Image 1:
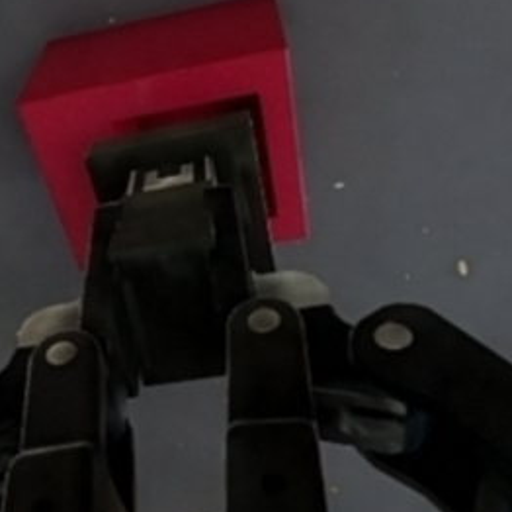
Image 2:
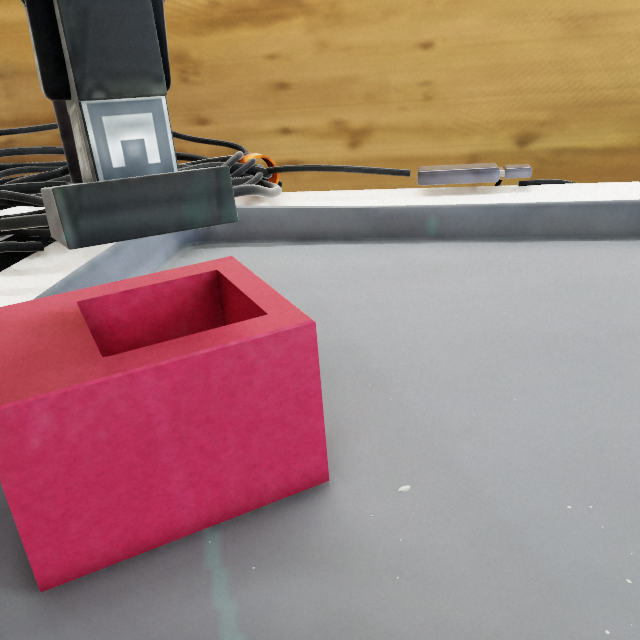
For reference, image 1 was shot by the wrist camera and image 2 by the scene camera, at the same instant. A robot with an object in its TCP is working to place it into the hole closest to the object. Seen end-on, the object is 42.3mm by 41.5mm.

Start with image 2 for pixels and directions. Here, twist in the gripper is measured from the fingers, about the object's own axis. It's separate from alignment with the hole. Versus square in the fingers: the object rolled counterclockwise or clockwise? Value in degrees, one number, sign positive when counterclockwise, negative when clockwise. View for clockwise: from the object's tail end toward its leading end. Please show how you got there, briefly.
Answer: Across its leading end, its midline runs from (56, 244) to (215, 219)
Square in the fingers, that would run from (56, 244) to (216, 219)
So it's rolled about 1° counterclockwise
Final answer: 1
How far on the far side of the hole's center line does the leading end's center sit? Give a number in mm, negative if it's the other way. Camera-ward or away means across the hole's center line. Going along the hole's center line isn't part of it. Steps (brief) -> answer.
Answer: Image 2: leading end at (140, 231), hole at (166, 307)
Image 1: leading end at (185, 197), hole at (197, 171)
Let g be the gap along the axis, d the offset away from image 2's camera, and s the offset to the right in image 2
s ≈ -3.0 mm
In image 2 it looks 21.3 mm out along the axis: 0.93 g + 0.37 d = 21.3
In image 1 it looks 7.1 mm out along the axis: 0.51 g - 0.86 d - 0.04 s = 7.1
Solving: g = 21.1 mm, d = 4.4 mm
Final answer: 4.4
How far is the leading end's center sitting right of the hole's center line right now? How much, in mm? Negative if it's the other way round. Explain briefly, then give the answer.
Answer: Leading end at (140, 231), hole at (166, 307)
Gap along the axis ≈ 21.2 mm
Pushed straight in, it lands at (154, 304)
Its miss has a component of 11.2 px left
Scale that way ≈ 3.7 px/mm
Offset = 11.2 / 3.7 = 3.0 mm
Final answer: -3.0
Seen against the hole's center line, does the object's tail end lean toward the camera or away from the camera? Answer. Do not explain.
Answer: Away
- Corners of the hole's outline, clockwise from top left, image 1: (111, 121), (259, 92), (277, 216), (145, 237)
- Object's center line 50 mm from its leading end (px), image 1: (179, 290)
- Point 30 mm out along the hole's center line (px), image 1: (196, 228)
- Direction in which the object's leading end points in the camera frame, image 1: [0.08, -0.49, 0.87]
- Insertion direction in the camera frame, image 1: [0.08, -0.63, 0.77]
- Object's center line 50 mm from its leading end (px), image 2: (101, 29)
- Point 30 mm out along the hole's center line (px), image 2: (146, 200)
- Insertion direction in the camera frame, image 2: [0.08, 0.91, 0.42]
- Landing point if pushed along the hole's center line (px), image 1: (187, 158)
